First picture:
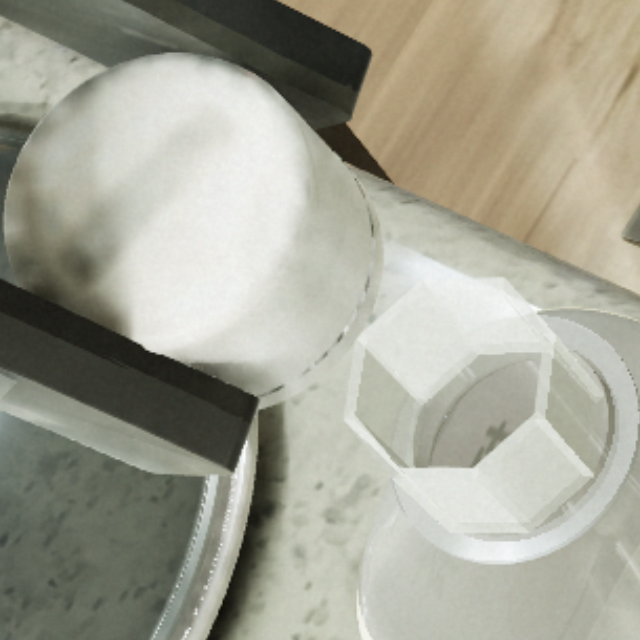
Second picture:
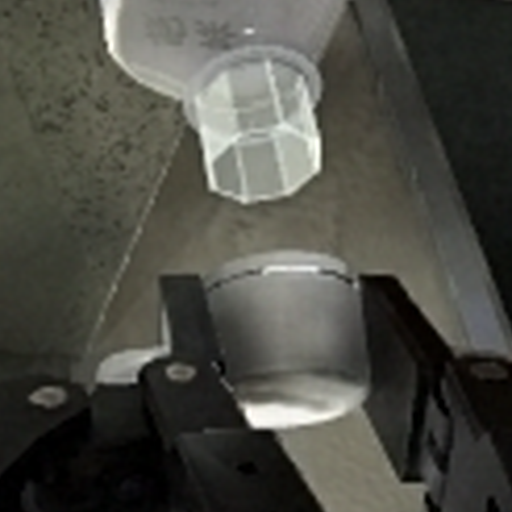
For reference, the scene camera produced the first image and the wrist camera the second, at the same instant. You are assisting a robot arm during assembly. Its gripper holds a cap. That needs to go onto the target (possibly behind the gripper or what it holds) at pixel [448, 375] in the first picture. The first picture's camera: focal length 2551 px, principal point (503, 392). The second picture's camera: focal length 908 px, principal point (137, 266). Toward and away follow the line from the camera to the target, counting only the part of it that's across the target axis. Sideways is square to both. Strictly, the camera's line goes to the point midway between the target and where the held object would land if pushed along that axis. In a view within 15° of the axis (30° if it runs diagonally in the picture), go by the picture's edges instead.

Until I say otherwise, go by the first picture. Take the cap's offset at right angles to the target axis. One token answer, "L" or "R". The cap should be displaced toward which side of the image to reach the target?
R
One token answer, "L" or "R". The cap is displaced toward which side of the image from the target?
L
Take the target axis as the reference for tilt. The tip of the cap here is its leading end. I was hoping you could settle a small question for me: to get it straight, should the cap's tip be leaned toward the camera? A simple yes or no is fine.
Yes
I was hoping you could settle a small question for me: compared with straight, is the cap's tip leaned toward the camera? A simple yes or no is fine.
No
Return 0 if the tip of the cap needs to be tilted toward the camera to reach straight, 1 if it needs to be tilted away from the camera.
0
